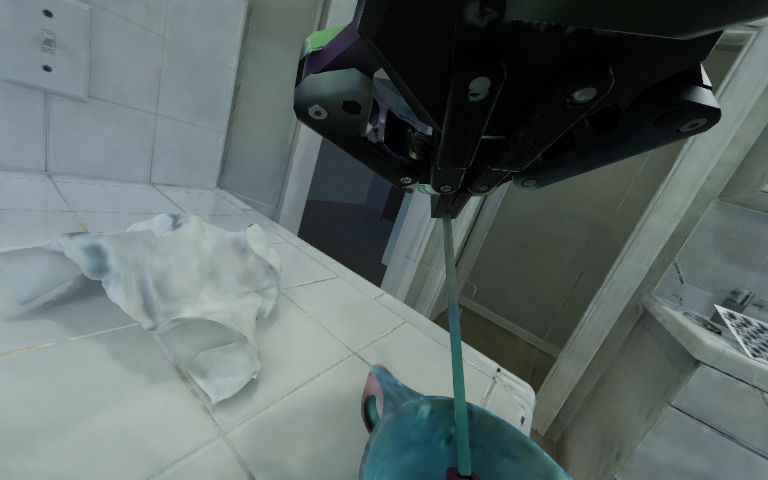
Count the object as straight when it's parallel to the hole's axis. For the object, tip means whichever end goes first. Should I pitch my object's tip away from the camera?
Yes.
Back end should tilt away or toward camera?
toward
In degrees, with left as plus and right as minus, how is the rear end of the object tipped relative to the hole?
+12°
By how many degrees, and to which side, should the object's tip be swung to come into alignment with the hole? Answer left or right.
12 degrees, left
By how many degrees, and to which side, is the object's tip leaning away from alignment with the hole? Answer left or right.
12 degrees, right
